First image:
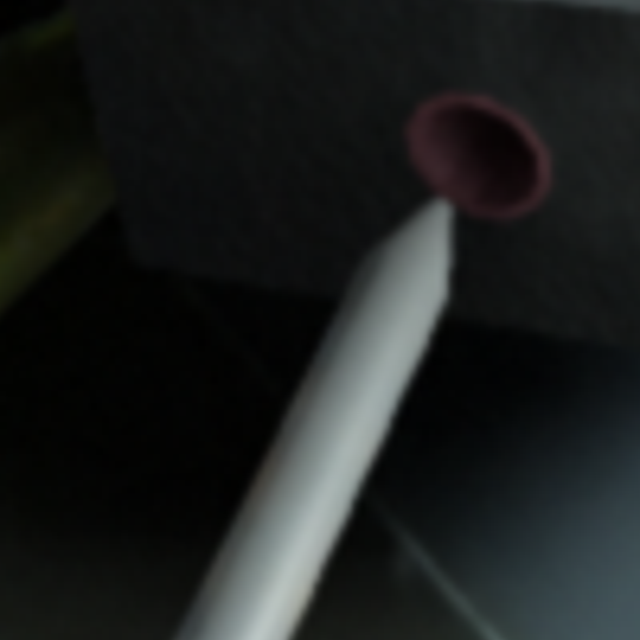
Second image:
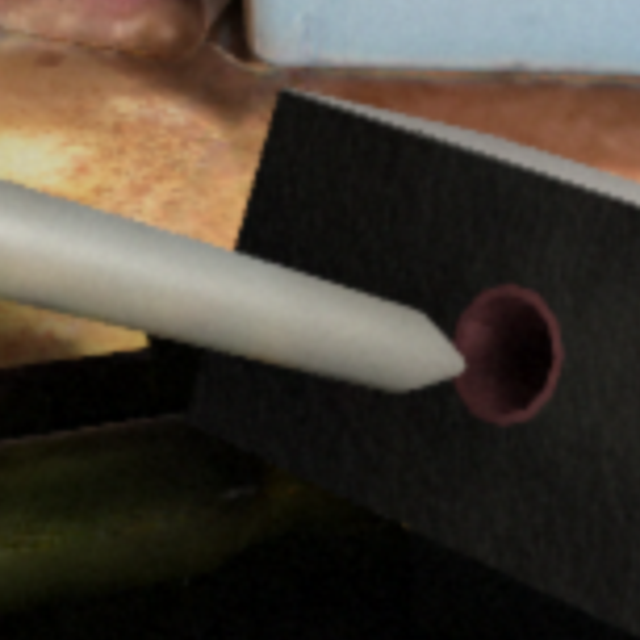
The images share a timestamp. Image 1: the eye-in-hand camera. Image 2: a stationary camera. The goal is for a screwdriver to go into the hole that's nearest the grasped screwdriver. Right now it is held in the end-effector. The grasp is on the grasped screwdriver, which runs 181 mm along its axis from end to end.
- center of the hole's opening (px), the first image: (478, 157)
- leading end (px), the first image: (438, 209)
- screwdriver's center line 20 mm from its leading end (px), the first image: (346, 396)
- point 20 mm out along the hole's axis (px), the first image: (338, 371)
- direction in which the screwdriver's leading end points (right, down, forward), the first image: [0.39, -0.68, 0.62]
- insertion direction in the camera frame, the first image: [0.50, -0.74, 0.44]
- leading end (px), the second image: (454, 365)
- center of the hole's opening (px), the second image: (505, 354)
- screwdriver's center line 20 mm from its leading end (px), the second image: (307, 321)
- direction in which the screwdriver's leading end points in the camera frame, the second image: [0.38, 0.23, 0.89]
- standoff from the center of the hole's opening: 3.7 mm
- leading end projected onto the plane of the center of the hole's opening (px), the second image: (487, 368)
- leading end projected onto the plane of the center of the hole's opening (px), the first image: (463, 171)
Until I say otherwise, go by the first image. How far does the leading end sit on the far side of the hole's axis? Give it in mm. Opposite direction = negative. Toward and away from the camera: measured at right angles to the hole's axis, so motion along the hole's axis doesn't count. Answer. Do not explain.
1.8
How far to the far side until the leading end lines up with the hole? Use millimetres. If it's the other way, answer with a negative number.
-1.8
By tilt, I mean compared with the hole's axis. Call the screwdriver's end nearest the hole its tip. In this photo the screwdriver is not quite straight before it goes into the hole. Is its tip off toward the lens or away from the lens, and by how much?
Away from the lens, 12°
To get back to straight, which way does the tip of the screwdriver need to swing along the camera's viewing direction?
Toward the camera
